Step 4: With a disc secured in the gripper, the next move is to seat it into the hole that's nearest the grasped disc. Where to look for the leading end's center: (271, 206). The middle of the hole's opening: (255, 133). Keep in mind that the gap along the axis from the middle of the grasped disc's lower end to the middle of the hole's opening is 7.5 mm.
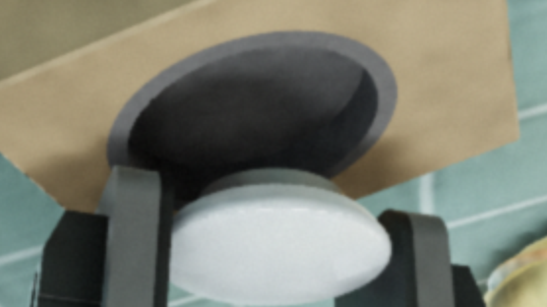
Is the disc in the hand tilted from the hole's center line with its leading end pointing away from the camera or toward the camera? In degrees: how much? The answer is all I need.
0°
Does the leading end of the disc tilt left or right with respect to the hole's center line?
right
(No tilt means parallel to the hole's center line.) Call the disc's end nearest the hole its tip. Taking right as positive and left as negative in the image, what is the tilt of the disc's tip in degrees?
13°
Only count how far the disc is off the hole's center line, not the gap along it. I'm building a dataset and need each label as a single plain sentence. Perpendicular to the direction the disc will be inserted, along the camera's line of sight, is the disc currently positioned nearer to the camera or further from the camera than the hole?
It is positioned further from the camera.
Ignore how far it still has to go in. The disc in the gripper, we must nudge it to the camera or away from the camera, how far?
To the camera, 5.8 mm.
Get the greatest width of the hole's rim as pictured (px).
259 px
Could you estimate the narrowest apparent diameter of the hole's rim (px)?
144 px
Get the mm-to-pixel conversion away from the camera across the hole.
4.4
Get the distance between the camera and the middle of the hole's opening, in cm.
12.1 cm
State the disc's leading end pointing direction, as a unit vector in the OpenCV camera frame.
[-0.02, -0.91, 0.42]
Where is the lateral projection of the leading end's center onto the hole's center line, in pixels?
(269, 182)
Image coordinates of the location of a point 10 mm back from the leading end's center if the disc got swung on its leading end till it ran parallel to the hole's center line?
(291, 274)
